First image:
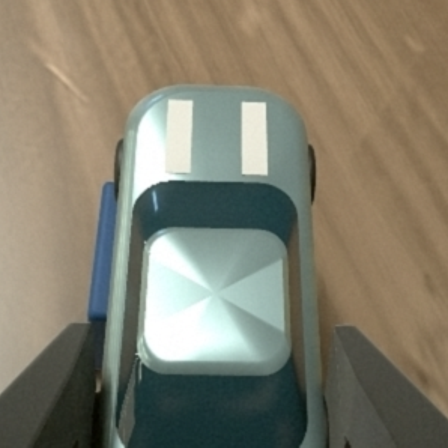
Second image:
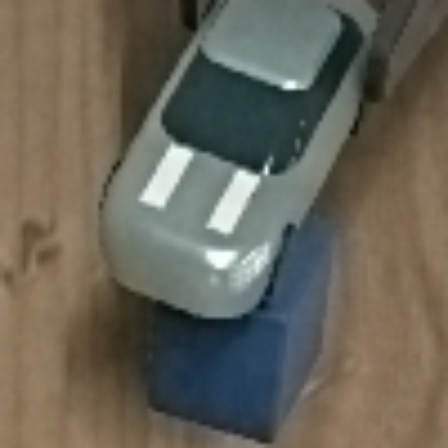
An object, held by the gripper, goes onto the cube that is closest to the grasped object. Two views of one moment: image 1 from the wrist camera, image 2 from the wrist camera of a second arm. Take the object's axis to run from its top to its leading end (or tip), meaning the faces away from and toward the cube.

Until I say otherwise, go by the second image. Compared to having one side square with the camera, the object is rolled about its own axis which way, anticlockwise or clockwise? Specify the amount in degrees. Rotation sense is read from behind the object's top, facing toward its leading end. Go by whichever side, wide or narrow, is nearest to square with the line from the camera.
14° clockwise

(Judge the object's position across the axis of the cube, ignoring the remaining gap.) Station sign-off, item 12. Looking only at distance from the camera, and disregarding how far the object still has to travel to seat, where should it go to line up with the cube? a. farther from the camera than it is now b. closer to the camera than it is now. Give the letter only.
b

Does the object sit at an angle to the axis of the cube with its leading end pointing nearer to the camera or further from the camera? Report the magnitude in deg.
2° further

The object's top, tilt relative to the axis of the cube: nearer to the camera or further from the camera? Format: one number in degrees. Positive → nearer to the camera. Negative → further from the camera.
2

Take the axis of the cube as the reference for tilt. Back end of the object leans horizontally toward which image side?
Right

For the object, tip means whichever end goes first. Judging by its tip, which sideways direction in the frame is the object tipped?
Left
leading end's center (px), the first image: x=212, y=307
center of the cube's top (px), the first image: x=171, y=250
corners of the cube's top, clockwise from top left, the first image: x=100, y=177, x=247, y=189, x=248, y=328, x=85, y=319
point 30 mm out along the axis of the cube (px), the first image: x=191, y=153
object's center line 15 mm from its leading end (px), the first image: x=214, y=265
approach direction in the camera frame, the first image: [-0.16, 0.57, 0.81]
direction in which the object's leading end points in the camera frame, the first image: [-0.06, 0.58, 0.82]
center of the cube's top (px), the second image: x=246, y=250
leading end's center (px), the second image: x=236, y=179
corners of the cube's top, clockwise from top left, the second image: x=204, y=183, x=341, y=220, x=288, y=320, x=149, y=281
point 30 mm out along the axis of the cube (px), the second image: x=262, y=66
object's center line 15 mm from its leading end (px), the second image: x=252, y=90
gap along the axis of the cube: 3.5 mm
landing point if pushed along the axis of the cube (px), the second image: x=234, y=199
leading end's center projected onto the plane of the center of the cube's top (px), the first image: x=209, y=315
